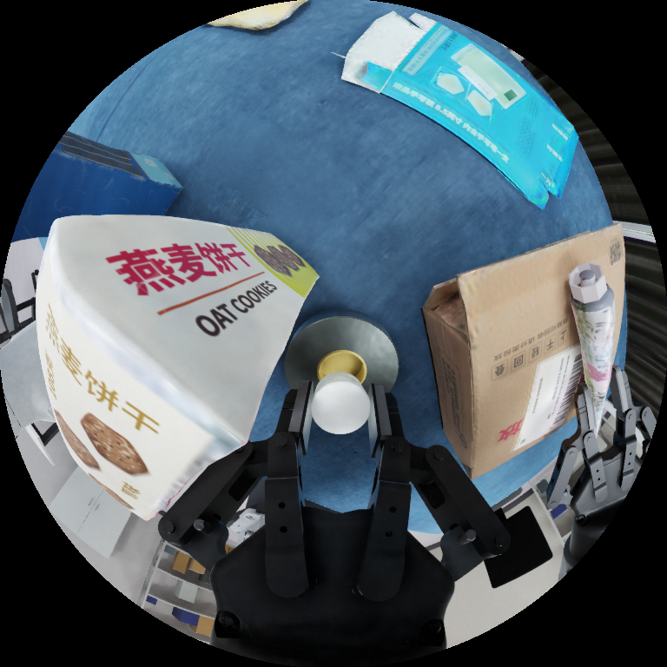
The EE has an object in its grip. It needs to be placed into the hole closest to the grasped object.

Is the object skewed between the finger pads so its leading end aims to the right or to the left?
left

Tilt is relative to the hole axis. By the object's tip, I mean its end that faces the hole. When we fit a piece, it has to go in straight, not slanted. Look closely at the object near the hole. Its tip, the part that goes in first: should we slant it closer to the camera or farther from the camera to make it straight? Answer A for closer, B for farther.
A

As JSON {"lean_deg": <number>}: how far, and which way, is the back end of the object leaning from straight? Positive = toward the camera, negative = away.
{"lean_deg": 15}

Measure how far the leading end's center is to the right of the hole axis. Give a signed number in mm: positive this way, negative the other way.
-2.5

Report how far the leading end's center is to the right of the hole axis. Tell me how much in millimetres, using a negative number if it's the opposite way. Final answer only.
-2.5

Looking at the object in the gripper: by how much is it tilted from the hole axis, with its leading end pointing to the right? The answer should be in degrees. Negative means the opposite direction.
-2
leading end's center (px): [339, 394]
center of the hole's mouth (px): [341, 372]
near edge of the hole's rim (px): [341, 351]
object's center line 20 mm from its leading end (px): [340, 407]
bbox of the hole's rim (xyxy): [319, 352, 364, 390]
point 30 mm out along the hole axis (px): [343, 396]
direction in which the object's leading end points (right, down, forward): [-0.02, -0.13, 0.99]
